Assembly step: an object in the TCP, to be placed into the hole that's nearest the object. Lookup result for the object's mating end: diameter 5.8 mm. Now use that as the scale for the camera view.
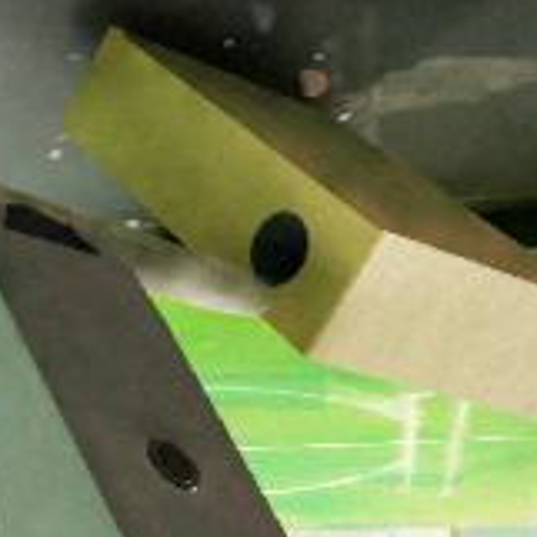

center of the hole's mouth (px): [279, 248]
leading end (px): [265, 300]
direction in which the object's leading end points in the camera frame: [0.81, 0.28, 0.52]
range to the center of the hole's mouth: 15.6 cm
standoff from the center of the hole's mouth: 1.6 mm
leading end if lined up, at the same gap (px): [269, 245]
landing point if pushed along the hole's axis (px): [275, 302]

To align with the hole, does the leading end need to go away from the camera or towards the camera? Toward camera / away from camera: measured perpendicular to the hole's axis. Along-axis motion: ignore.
away

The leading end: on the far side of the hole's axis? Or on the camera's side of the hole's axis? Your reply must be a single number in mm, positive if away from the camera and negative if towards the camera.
-1.9

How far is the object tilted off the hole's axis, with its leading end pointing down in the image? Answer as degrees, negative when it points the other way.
+0.5
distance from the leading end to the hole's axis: 6.3 mm
